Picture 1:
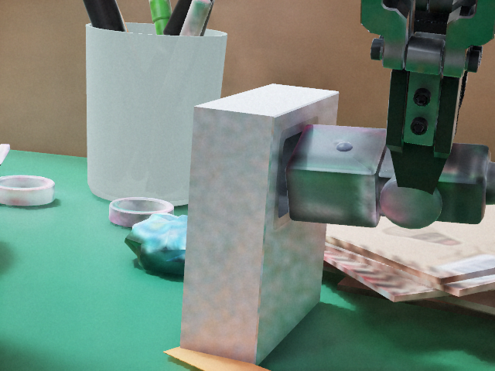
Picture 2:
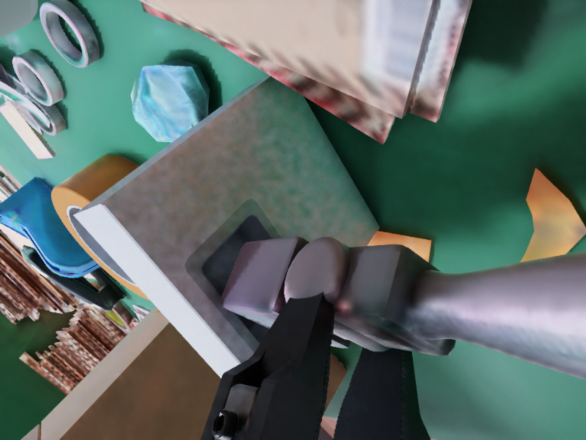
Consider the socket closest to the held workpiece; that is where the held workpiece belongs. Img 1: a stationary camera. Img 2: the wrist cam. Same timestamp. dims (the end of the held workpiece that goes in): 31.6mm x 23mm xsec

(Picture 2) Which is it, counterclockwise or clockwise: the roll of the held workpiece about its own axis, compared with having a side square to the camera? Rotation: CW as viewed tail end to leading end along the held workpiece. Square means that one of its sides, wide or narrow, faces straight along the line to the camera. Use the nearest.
clockwise
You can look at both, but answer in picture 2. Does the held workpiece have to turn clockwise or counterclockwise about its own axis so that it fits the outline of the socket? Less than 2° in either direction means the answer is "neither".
clockwise
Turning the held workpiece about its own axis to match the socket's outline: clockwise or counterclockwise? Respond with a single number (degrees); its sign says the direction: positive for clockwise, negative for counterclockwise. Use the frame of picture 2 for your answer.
22
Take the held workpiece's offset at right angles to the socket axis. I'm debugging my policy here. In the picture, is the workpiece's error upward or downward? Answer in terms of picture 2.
Downward
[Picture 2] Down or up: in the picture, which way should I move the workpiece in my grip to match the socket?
up
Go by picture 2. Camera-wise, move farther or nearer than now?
Nearer
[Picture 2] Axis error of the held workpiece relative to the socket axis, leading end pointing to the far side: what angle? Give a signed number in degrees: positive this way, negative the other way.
4
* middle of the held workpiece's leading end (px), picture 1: [296, 171]
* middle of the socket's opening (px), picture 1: [296, 170]
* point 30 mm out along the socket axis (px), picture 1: [377, 182]
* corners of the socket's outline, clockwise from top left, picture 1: [283, 139], [314, 125], [308, 198], [277, 219]
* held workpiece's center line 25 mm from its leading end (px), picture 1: [365, 176]
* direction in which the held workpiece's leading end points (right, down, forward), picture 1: [-0.95, -0.08, 0.29]
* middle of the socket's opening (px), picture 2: [258, 279]
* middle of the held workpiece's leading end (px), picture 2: [266, 290]
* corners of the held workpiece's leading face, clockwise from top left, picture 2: [242, 241], [308, 278], [288, 337], [216, 304]
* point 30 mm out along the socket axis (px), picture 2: [318, 279]
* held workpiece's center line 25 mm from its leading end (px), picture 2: [311, 293]
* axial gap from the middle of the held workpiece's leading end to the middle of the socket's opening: 1.3 mm
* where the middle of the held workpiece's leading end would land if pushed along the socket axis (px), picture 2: [263, 290]
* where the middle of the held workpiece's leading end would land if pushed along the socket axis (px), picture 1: [293, 170]
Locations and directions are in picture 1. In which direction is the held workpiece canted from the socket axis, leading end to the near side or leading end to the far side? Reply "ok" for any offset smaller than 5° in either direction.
ok
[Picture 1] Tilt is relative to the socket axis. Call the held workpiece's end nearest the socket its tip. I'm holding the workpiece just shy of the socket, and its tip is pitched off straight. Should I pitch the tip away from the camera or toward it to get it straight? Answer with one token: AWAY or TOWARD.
AWAY
